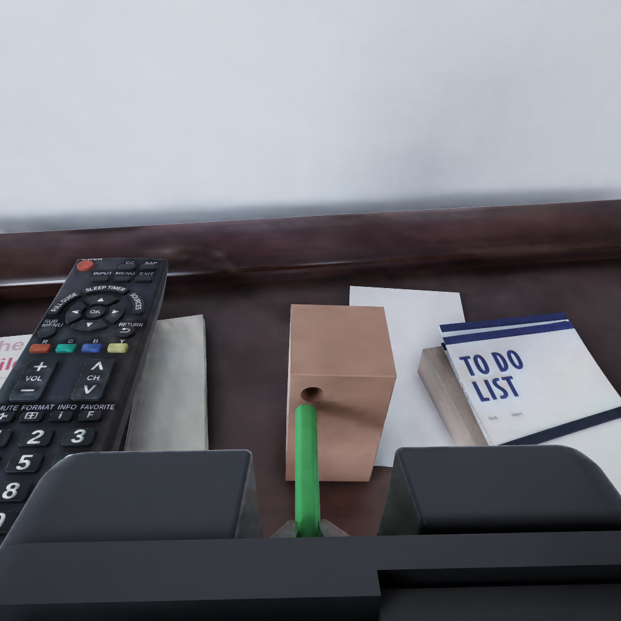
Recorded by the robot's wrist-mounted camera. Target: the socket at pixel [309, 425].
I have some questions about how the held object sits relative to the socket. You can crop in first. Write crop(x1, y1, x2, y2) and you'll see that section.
crop(220, 330, 400, 510)
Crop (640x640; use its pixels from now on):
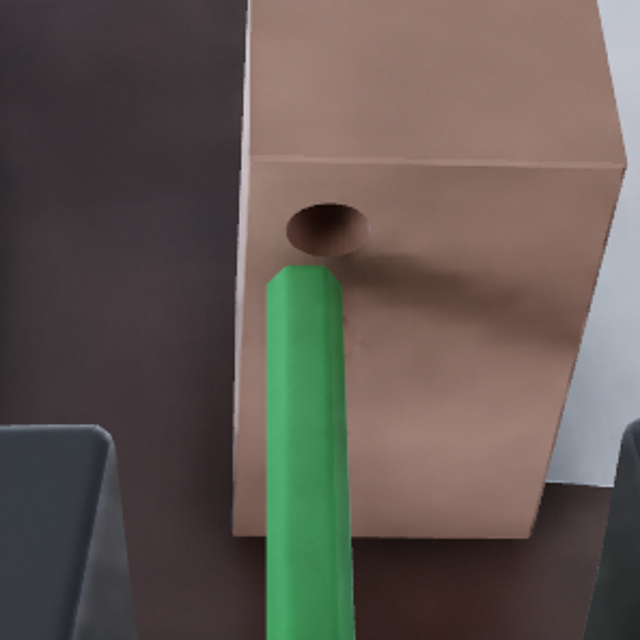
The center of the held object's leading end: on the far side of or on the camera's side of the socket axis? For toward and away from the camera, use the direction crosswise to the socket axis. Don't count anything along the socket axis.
camera's side
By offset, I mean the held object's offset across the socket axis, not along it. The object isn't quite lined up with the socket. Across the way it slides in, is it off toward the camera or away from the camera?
toward
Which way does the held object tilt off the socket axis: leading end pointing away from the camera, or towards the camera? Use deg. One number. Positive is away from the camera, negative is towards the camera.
-1
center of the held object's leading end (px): (304, 282)
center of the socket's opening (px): (318, 338)
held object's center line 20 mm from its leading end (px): (307, 457)
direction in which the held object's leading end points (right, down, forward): [-0.02, -0.69, 0.72]
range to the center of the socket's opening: 20.6 cm
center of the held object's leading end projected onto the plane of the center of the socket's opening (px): (303, 254)
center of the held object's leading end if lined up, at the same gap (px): (318, 366)
